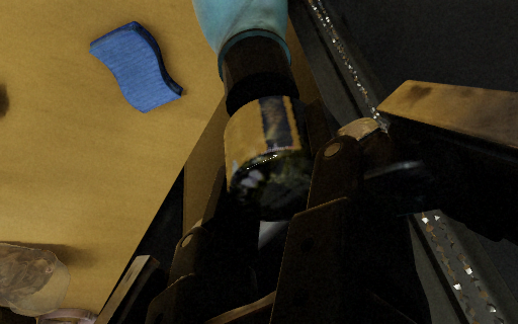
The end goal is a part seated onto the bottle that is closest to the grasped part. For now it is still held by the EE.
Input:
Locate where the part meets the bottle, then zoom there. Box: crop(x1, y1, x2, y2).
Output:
crop(150, 20, 390, 260)
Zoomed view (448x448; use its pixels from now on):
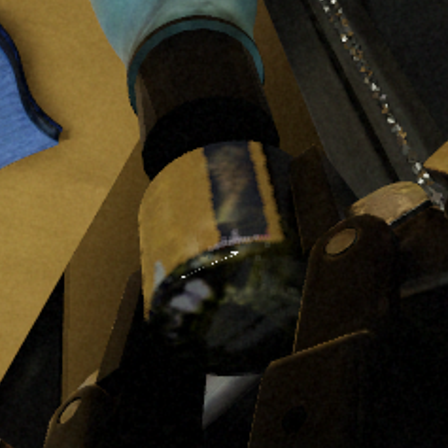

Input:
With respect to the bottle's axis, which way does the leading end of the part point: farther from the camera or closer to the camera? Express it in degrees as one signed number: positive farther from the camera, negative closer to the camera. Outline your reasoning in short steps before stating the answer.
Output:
Leading end at [228, 214]
30 mm back along its center line: [251, 324]
If it were straight, that would be at [254, 330]
The difference has a component of 5.9 px closer to the camera
At about 2.85 px/mm, that's 5.9 / 2.85 = 2.1 mm
Its rear end leans asin(2.1 / 30) = 4° that way, so its leading end points farther from the camera
Answer: +4
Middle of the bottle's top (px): [211, 155]
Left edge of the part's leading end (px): [141, 233]
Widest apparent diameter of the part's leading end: 180 px
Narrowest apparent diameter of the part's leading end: 131 px
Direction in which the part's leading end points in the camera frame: [-0.12, -0.73, 0.67]
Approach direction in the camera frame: [-0.14, -0.77, 0.62]
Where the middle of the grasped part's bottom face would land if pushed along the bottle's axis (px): [213, 152]
